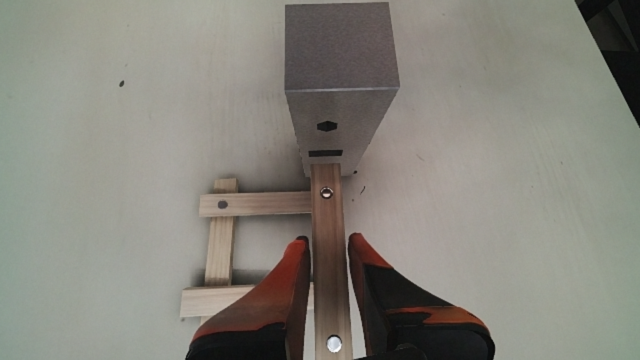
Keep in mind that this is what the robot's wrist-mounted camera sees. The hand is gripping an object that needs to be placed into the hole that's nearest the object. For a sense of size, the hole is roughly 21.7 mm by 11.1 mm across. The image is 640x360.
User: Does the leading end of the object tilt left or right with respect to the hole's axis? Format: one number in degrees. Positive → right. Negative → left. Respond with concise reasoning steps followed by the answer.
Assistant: Leading end at [325, 165]
50 mm back along its center line: [329, 250]
If it were straight, that would be at [328, 250]
The difference has a component of 0.8 px right
At about 1.8 px/mm, that's 0.8 / 1.8 = 0.4 mm
Its rear end leans asin(0.4 / 50) = 0° that way
Answer: 0
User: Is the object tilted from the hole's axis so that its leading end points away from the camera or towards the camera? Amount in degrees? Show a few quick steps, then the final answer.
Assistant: If it were straight, the object would be seen about 72° from end-on
It's seen about 71° from end-on
Its rear end leans 72 - 71 = 1° towards the camera, so its leading end points away from the camera
Answer: away, 1 degree
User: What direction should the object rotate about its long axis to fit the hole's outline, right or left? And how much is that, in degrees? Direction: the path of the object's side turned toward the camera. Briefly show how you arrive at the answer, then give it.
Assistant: Across its leading end, its midline runs from [310, 166] to [339, 164]
Matched to the hole, that would run from [310, 166] to [339, 164]
So it's rolled about 0°
Answer: 0 degrees
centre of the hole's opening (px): [325, 153]
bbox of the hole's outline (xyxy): [307, 149, 343, 156]
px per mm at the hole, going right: 1.6
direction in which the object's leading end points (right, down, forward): [-0.04, -0.96, 0.27]
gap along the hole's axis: 9.1 mm
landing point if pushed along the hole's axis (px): [324, 151]
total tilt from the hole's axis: 2 degrees
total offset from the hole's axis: 3.3 mm
